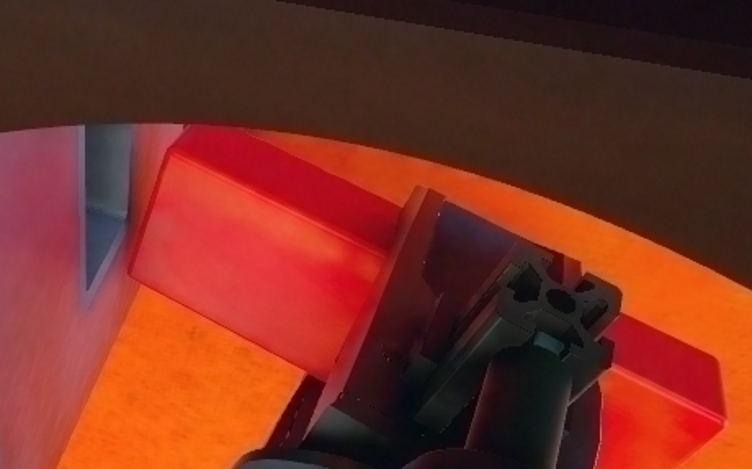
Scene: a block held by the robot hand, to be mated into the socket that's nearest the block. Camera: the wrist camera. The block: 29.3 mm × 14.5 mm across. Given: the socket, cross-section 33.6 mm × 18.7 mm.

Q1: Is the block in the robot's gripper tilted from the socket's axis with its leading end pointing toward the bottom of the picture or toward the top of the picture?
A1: Up
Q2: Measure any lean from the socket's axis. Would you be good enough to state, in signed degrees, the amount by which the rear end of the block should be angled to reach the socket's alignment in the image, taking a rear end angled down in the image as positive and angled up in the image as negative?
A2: -11.9°
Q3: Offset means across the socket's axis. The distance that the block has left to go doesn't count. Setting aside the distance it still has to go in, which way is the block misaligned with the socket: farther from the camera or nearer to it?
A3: Farther
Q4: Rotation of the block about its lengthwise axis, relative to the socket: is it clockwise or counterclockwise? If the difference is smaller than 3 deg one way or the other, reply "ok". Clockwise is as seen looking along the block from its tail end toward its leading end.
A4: Clockwise
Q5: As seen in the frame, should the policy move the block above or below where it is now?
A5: Above
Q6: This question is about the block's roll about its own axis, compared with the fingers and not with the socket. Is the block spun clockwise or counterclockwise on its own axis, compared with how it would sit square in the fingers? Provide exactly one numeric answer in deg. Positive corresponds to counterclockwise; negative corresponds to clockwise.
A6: -7.6
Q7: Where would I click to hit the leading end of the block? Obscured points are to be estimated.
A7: (160, 194)
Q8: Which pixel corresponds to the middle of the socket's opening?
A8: (109, 174)
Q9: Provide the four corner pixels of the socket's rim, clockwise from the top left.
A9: (134, 44), (127, 215), (85, 294), (84, 120)
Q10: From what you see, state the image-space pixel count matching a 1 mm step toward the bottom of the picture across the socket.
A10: 6.8
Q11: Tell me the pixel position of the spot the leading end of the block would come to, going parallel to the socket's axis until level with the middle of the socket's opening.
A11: (139, 189)
